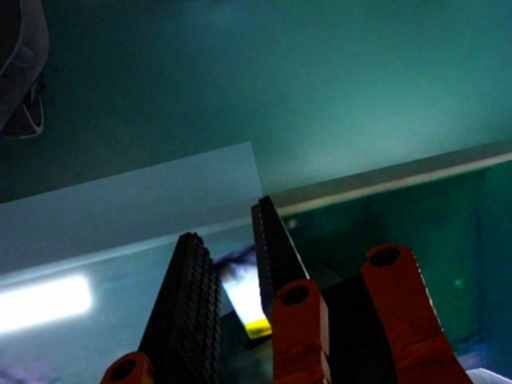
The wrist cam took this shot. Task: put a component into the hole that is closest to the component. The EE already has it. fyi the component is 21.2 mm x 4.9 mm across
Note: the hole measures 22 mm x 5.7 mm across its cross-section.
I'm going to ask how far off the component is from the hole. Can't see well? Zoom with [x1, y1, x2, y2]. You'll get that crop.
[200, 210, 340, 350]
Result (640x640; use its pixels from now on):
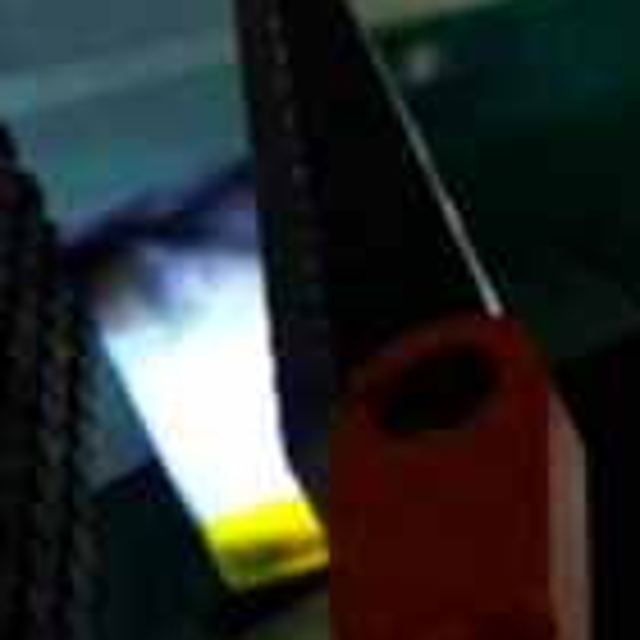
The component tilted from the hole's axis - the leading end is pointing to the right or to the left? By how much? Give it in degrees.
1° right
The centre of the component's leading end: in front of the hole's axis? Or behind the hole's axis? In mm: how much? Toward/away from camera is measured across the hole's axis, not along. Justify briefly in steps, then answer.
Leading end at (353, 552), hole at (324, 566)
Gap along the axis ≈ 1.2 mm
Pushed straight in, it lands at (358, 564)
Its miss has a component of 13.5 px toward the viewer
Scale that way ≈ 6.63 px/mm
Offset = 13.5 / 6.63 = 2.0 mm
Final answer: 2.0 mm in front
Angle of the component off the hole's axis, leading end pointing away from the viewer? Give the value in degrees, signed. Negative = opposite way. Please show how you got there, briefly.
If it were straight, the component would be seen about 60° from end-on
It's seen about 64° from end-on
Its rear end leans 64 - 60 = 4° away from the viewer, so its leading end points toward the viewer
Final answer: -4
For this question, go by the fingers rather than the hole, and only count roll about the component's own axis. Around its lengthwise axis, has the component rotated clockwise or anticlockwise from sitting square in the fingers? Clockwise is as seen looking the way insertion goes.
Clockwise
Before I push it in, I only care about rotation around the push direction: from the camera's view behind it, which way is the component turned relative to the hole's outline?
Clockwise
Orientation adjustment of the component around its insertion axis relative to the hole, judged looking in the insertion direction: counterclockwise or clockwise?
counterclockwise
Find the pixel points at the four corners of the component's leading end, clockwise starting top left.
(242, 568), (479, 501), (470, 534), (228, 602)
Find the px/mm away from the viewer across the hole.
6.6
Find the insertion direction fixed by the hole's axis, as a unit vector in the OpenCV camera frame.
[0.39, 0.89, 0.24]
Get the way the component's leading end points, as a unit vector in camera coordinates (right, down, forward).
[0.43, 0.89, 0.18]
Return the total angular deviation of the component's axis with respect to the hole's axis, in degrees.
4
